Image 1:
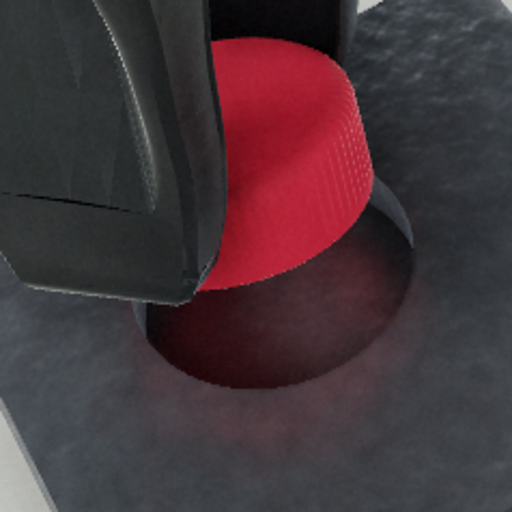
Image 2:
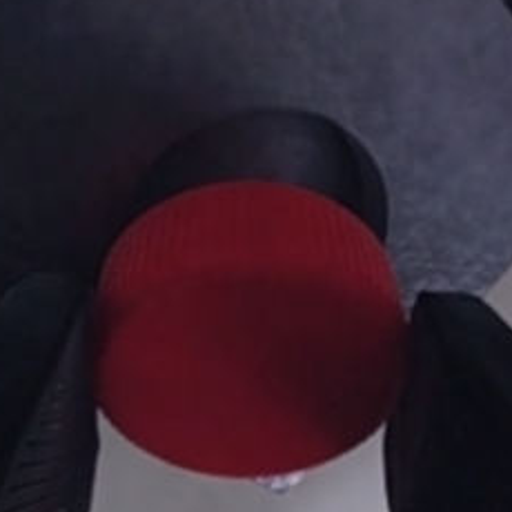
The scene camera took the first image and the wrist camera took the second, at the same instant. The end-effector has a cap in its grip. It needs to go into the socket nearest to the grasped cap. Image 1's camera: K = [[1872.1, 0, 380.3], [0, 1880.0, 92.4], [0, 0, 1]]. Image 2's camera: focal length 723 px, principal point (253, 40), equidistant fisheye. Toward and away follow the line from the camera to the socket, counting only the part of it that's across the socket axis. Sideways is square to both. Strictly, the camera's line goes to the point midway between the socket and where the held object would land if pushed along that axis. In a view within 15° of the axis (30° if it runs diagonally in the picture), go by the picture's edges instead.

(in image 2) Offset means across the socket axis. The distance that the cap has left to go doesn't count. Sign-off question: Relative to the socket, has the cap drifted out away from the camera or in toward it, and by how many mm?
Out away from the camera, 2.0 mm
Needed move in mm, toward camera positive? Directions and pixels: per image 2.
2.0 mm
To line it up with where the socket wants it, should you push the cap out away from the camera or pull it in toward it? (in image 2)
Pull in
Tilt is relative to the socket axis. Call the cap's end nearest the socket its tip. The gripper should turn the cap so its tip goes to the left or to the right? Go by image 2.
So the tip goes to the left.
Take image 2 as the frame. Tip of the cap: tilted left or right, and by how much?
Right by 17°
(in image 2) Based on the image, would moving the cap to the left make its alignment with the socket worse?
Yes
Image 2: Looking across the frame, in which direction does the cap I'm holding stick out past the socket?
To the left.
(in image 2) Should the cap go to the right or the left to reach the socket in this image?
The right
